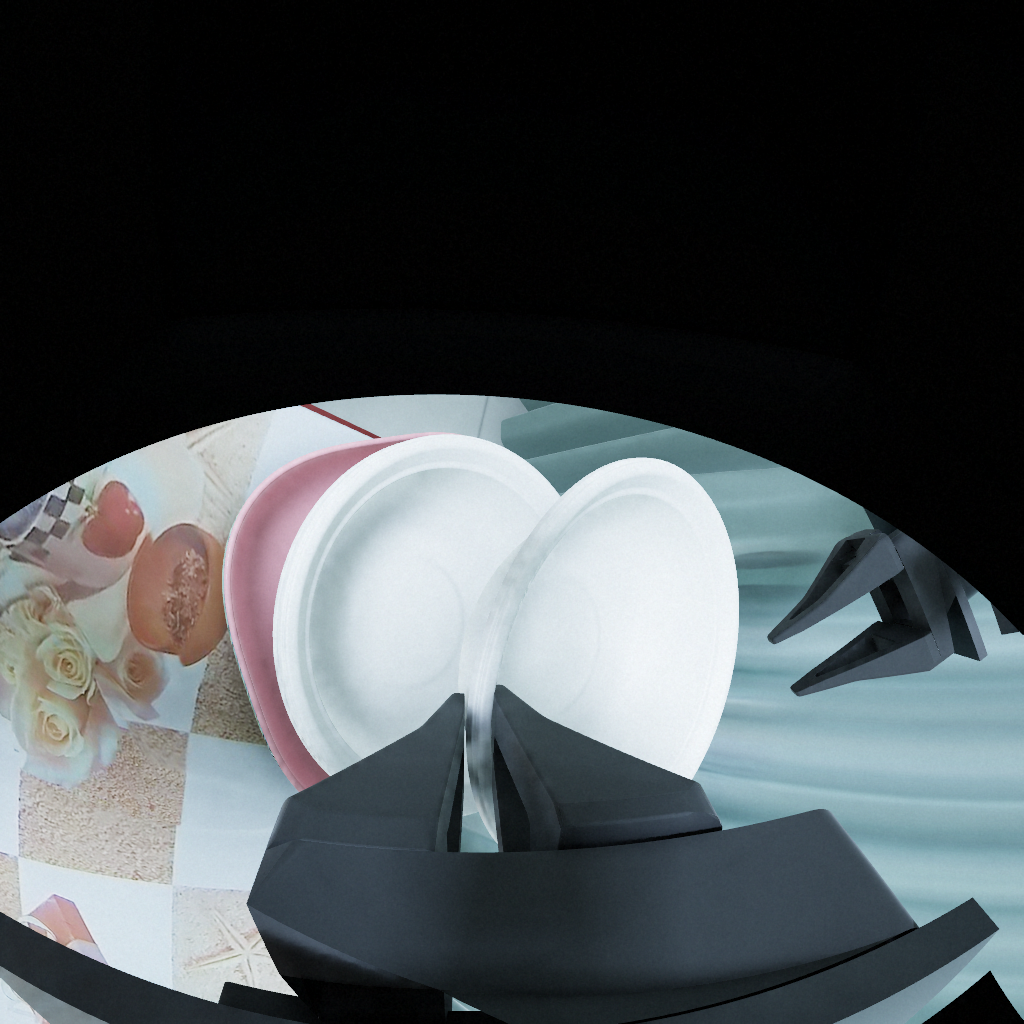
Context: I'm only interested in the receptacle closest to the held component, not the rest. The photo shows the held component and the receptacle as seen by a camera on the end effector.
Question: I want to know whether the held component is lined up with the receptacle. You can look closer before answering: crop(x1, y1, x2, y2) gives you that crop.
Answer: crop(200, 300, 830, 930)
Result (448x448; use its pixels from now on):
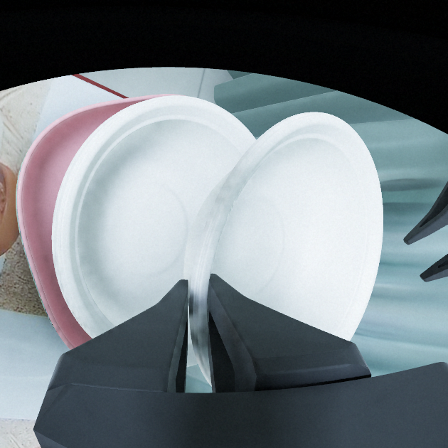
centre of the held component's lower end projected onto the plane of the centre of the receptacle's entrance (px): (235, 248)
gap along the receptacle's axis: 0.0090 m
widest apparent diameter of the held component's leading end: 150 px
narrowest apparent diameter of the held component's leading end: 102 px
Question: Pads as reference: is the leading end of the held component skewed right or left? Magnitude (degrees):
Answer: 37° left
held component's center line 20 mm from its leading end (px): (277, 258)
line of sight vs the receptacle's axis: 39°
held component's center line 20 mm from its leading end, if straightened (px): (278, 253)
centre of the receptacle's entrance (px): (196, 236)
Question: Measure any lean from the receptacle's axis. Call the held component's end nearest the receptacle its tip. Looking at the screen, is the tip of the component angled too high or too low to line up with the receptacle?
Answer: Too high
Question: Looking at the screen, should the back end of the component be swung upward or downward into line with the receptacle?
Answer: upward
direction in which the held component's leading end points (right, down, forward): [-0.67, -0.03, 0.74]
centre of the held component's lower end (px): (248, 249)
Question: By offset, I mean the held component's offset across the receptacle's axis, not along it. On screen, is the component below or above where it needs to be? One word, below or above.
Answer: below
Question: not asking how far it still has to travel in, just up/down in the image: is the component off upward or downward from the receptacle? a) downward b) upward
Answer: a
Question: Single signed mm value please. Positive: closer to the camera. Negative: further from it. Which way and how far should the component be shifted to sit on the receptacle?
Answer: 28.2
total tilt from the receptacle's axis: 7°
